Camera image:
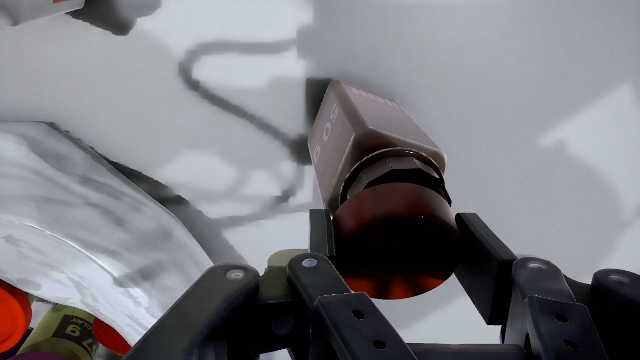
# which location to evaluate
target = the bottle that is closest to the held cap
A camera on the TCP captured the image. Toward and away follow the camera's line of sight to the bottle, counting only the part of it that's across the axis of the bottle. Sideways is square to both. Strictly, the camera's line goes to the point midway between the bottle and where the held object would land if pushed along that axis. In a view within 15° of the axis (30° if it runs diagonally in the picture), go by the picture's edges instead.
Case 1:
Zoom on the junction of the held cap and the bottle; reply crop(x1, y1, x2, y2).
crop(320, 130, 530, 340)
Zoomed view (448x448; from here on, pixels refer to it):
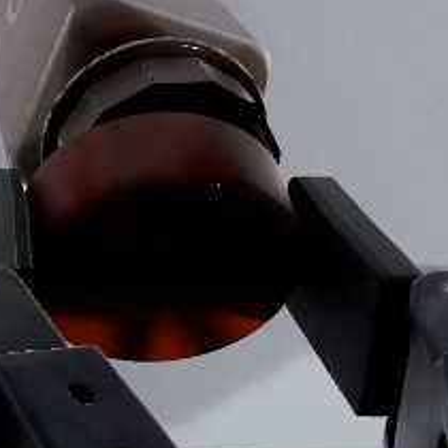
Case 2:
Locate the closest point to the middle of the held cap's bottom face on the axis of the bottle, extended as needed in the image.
[184, 200]
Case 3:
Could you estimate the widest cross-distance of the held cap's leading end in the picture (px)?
267 px
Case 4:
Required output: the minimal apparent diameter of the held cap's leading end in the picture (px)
188 px
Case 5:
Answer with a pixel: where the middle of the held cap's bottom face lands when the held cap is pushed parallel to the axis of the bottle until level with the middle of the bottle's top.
[142, 193]
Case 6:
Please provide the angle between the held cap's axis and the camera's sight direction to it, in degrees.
45.0°
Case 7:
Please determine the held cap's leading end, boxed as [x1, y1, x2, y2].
[19, 109, 284, 301]
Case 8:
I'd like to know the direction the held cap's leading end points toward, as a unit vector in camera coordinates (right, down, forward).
[-0.01, -0.62, 0.79]
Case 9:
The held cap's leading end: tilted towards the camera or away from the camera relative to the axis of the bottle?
towards
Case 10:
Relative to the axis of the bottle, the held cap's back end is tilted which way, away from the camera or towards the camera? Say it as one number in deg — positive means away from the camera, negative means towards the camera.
8.6
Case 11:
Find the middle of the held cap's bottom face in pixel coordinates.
[151, 213]
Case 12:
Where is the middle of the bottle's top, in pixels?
[174, 181]
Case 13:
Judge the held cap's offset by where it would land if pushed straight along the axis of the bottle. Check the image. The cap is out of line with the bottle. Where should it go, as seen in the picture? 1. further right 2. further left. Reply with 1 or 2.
1
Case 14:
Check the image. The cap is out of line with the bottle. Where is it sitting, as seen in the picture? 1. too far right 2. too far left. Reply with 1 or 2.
2
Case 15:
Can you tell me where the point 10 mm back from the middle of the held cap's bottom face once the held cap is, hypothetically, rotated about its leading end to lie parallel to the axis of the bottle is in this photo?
[167, 247]
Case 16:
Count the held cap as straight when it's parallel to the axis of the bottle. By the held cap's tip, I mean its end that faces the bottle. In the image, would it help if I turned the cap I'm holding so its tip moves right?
No
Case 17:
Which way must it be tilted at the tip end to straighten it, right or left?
left
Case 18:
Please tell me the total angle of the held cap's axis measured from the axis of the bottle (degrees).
13.6°
